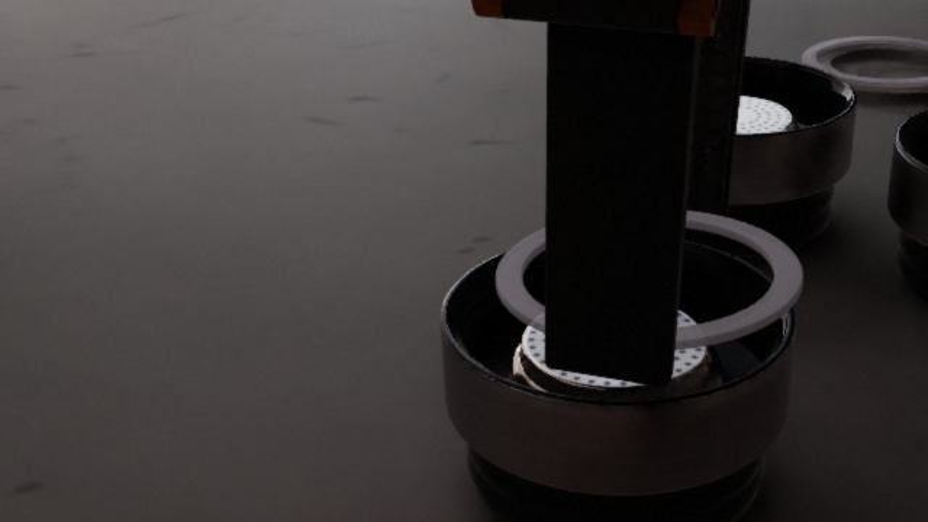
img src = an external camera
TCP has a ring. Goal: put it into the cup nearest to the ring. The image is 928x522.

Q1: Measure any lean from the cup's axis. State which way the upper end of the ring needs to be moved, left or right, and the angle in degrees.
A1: Right, 2 degrees

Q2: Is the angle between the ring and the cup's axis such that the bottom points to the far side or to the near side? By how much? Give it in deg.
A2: near side, 1 degree

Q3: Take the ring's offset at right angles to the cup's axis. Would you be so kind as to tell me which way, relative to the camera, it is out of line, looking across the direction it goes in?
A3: Away from the camera

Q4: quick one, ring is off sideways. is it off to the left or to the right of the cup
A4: to the right

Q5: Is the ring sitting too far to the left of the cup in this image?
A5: No
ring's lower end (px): (646, 277)
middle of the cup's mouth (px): (615, 307)
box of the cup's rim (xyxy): [449, 236, 786, 398]
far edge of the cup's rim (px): (618, 235)
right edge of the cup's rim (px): (786, 311)
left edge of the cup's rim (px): (449, 304)
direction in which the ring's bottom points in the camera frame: [0.07, 0.90, 0.43]
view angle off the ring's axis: 64 degrees

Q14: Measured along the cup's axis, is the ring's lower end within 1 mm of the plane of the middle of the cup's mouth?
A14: no
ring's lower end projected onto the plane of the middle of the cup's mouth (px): (646, 299)
